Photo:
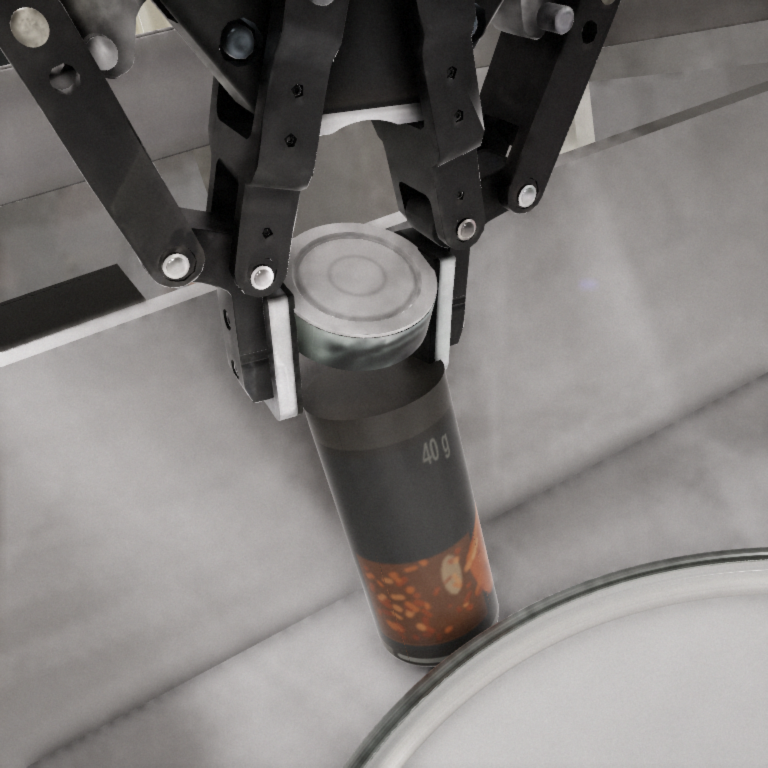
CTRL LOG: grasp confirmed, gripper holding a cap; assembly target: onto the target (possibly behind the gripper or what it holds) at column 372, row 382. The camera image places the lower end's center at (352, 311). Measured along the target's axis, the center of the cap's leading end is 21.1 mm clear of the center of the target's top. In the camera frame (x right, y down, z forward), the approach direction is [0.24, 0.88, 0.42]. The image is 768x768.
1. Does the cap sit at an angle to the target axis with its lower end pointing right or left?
left
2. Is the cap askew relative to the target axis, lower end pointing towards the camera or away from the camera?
away
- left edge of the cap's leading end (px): (274, 317)
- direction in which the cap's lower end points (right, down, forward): [-0.13, 0.62, 0.77]
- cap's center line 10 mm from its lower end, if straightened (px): (342, 275)
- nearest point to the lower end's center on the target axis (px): (352, 311)
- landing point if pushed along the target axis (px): (372, 382)
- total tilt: 33°
